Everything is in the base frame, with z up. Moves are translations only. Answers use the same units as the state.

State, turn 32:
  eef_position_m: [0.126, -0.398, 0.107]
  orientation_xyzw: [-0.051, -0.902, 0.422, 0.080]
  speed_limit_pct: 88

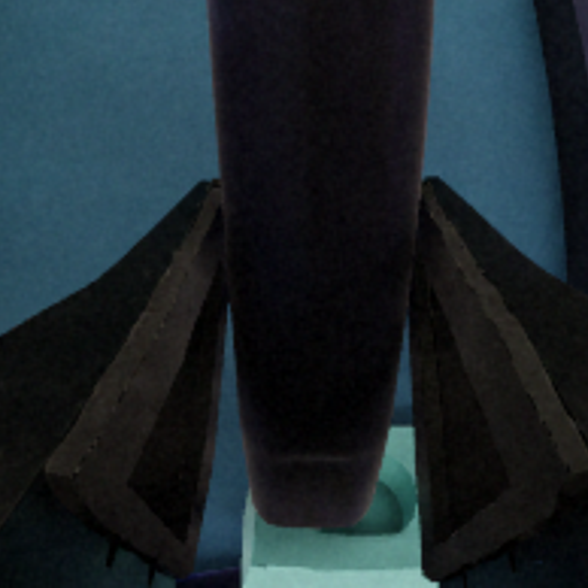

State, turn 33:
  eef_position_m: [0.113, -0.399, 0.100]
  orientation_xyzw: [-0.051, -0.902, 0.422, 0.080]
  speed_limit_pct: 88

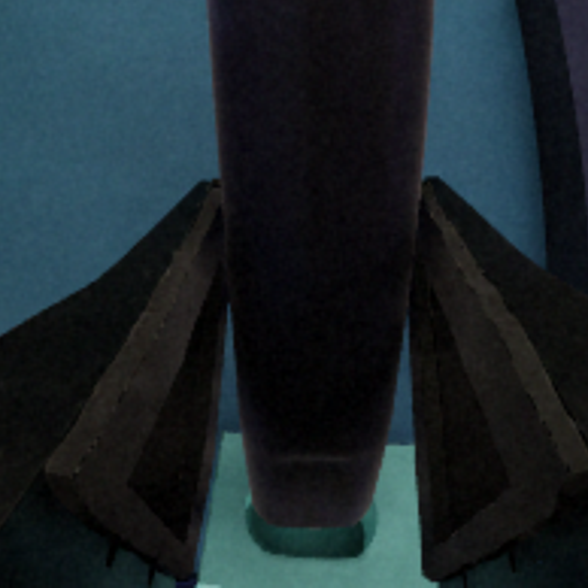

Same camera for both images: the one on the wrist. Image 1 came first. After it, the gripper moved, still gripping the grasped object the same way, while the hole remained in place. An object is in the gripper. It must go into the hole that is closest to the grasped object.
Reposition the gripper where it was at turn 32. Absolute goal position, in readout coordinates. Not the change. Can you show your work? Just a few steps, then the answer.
Now at [0.113, -0.399, 0.100]
Move by [0.013, 0.001, 0.007]
x: 0.113 + 0.013 = 0.126
y: -0.399 + 0.001 = -0.398
z: 0.100 + 0.007 = 0.107
Answer: [0.126, -0.398, 0.107]
